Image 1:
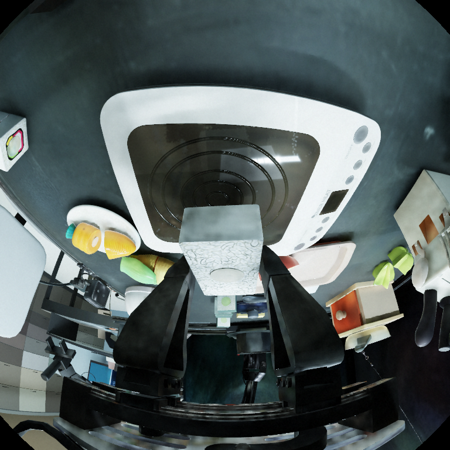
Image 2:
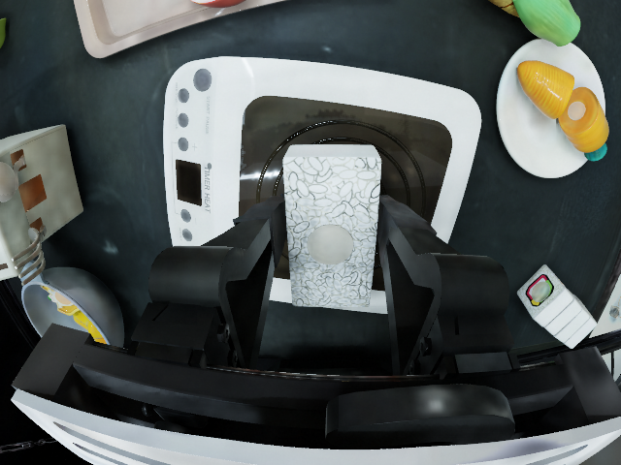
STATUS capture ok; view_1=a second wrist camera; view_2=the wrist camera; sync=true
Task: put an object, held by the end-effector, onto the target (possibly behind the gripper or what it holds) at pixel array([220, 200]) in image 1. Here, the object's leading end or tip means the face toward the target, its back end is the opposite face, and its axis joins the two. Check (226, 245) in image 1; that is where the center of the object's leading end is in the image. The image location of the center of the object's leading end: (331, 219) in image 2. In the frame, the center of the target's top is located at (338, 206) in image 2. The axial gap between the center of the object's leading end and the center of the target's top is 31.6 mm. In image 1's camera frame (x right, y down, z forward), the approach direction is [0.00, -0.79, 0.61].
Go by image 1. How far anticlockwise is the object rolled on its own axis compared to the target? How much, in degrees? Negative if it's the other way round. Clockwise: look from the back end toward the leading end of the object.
8
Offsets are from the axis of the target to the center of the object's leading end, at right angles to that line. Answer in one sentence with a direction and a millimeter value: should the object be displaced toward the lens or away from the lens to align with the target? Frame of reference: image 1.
It should be displaced 6.4 mm toward the lens.
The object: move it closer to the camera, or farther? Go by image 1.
Closer
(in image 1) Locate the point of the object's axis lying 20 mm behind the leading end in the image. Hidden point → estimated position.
(226, 275)
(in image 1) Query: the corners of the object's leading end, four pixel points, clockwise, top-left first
(183, 207), (259, 203), (253, 269), (206, 270)
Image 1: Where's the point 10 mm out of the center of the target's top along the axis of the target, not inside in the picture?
(220, 211)
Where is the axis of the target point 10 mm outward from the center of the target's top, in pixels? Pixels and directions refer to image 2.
(338, 213)
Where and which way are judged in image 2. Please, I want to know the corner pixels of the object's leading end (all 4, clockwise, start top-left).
(289, 144), (375, 145), (366, 281), (296, 280)
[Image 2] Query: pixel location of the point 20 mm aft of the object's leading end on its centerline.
(331, 241)
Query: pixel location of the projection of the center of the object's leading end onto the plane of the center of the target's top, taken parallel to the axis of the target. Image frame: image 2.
(332, 194)
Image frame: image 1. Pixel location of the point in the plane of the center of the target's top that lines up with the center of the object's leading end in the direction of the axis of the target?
(226, 207)
